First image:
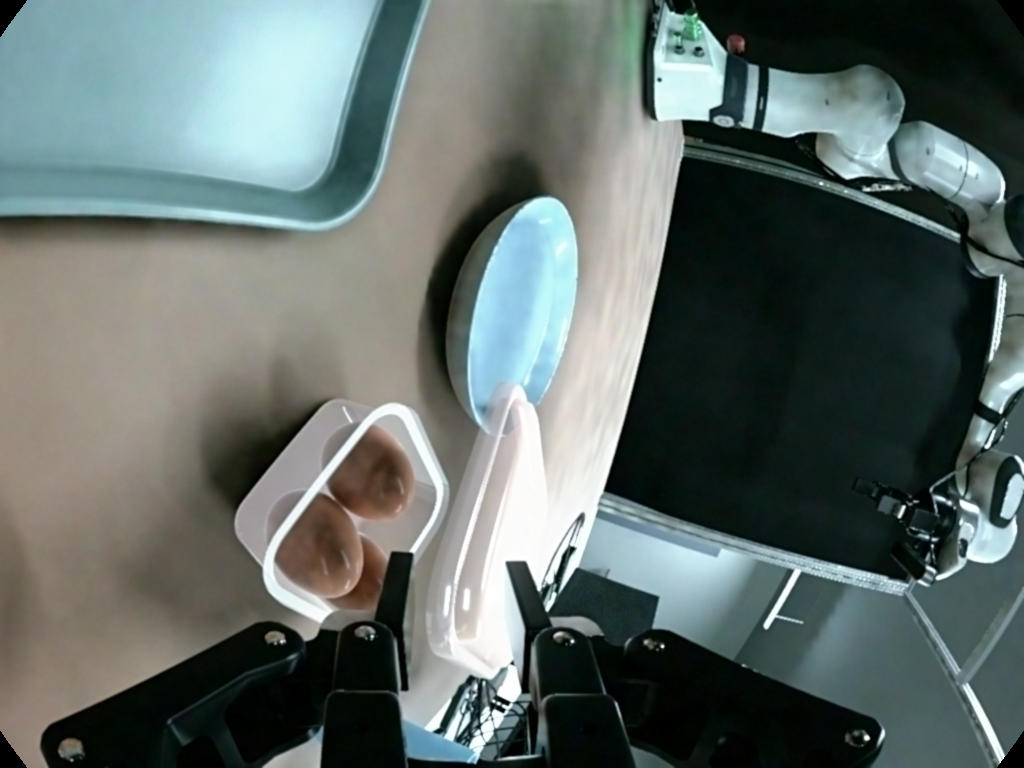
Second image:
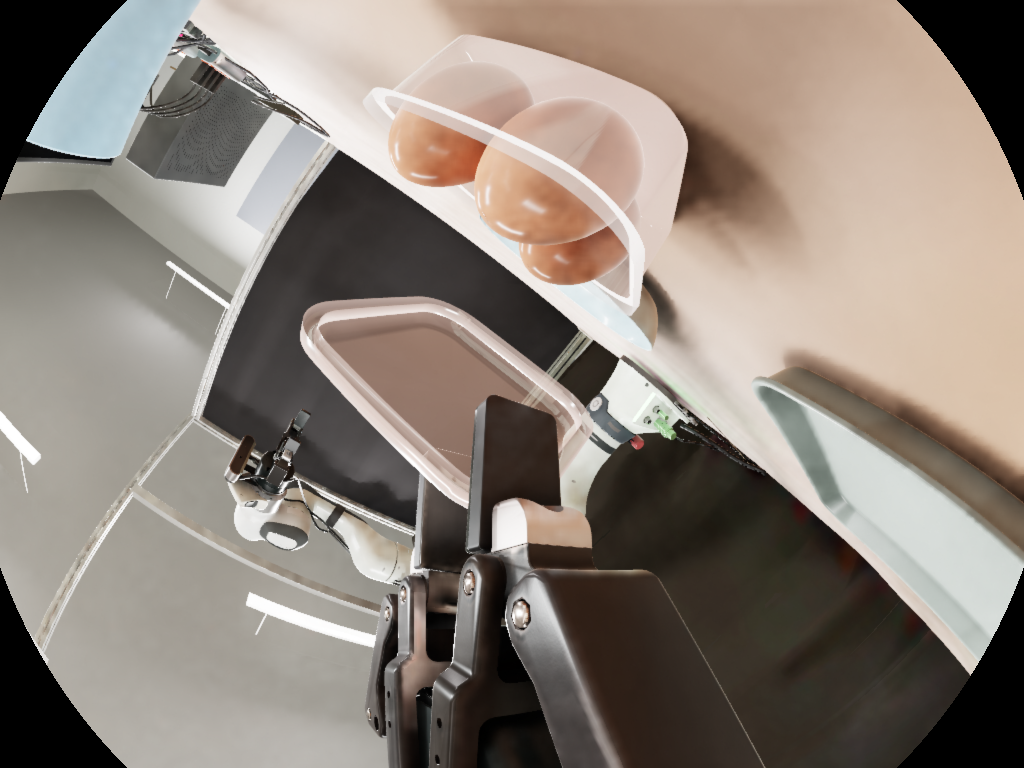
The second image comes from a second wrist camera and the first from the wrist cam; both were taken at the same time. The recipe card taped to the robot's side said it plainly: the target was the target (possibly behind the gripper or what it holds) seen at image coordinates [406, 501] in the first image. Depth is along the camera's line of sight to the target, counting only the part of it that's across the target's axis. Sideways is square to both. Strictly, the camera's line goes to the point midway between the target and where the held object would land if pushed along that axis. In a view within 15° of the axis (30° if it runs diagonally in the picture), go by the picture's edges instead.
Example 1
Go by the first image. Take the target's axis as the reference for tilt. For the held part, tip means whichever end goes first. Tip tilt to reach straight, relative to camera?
3° away from the camera.

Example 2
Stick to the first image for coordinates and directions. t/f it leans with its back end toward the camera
false

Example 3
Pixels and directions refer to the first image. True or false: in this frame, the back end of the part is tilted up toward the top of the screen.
True

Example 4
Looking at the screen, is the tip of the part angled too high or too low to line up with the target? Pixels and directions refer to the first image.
Too low

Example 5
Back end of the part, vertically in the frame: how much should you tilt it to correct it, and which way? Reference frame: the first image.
15°, down

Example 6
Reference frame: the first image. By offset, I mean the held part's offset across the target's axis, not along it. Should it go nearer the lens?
No
